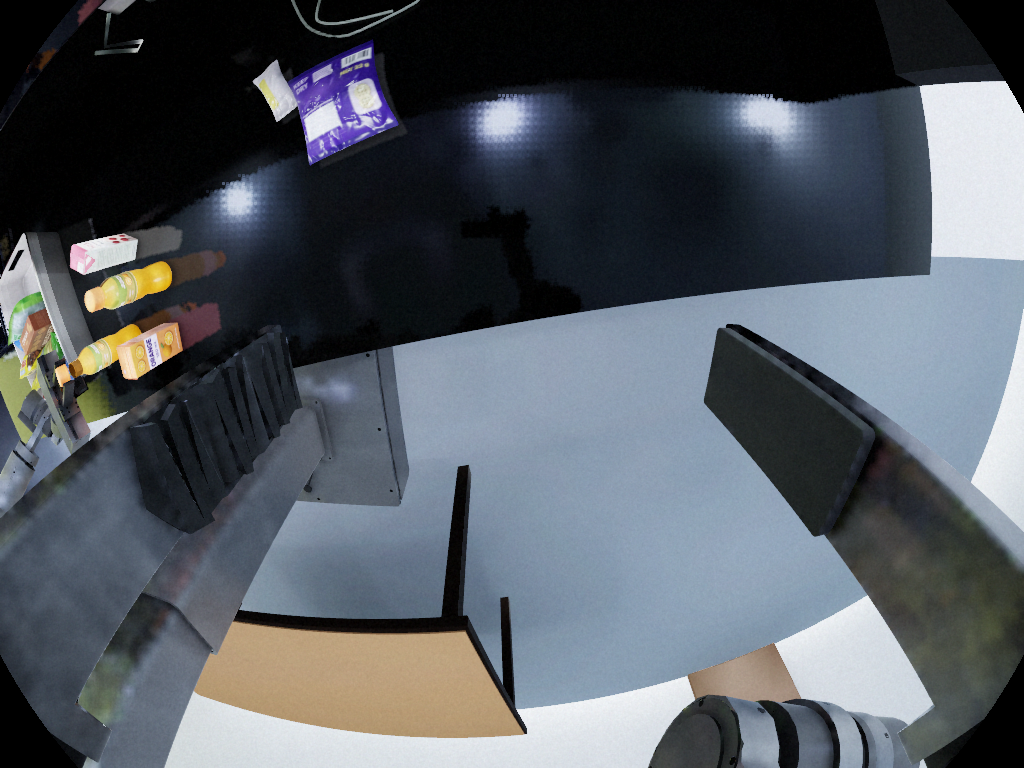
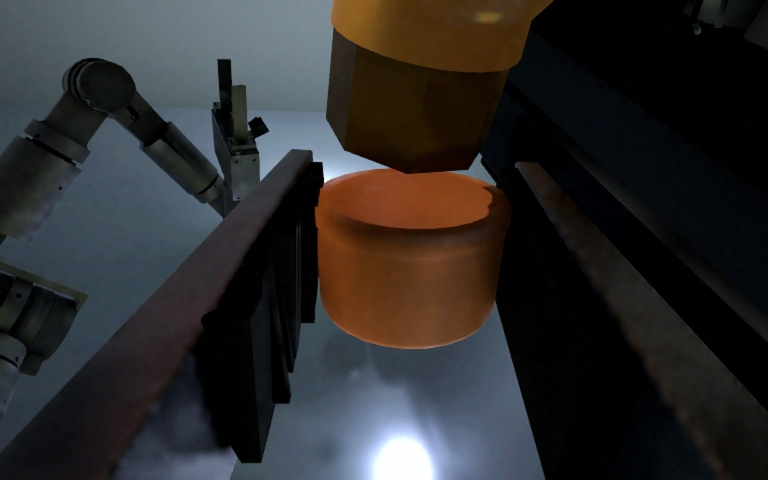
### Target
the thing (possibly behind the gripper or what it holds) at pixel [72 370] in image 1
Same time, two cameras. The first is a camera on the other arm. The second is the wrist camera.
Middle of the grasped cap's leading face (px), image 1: (67, 373)
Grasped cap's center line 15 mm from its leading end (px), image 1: (60, 377)
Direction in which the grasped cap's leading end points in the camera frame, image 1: [0.26, -0.38, 0.89]
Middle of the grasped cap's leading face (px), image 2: (411, 195)
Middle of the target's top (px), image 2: (406, 131)
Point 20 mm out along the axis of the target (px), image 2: (386, 227)
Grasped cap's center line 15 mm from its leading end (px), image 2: (407, 278)
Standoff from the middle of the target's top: 7 mm
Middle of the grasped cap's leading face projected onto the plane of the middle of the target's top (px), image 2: (420, 157)
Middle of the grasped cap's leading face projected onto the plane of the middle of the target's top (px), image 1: (70, 371)
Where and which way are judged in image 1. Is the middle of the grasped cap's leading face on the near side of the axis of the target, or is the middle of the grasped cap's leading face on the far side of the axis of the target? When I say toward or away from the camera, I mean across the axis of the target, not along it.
Far side
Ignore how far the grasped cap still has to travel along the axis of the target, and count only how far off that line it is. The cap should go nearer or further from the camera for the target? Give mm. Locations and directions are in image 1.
Nearer, 8 mm.
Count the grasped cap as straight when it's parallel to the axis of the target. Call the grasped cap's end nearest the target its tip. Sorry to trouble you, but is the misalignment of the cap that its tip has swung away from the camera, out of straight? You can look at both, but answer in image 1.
No
